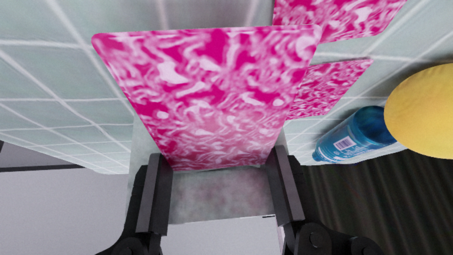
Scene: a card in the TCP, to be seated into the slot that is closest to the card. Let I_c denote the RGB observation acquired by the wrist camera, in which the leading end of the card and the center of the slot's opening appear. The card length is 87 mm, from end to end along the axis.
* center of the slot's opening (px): [212, 167]
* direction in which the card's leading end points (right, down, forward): [0.00, 0.56, 0.83]
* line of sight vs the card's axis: 22°
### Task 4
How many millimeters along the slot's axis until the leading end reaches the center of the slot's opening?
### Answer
Hard to tell from nearly end-on: about 2 to 15 mm. A side view would help.
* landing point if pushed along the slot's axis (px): [220, 168]
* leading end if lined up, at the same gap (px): [210, 166]
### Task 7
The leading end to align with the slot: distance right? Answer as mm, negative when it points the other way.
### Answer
-5.9
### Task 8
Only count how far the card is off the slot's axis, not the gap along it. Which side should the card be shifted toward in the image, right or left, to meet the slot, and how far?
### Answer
Left, 5.9 mm
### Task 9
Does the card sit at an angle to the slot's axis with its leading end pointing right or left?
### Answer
left
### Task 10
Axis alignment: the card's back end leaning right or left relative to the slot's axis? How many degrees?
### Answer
right, 7°
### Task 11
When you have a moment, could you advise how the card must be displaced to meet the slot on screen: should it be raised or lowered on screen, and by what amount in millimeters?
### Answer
Raised, 1.3 mm
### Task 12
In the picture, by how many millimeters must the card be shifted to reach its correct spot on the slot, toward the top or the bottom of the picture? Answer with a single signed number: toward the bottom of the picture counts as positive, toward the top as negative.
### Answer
-1.3 mm
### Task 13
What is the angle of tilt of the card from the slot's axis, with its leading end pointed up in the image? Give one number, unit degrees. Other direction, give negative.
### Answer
-13
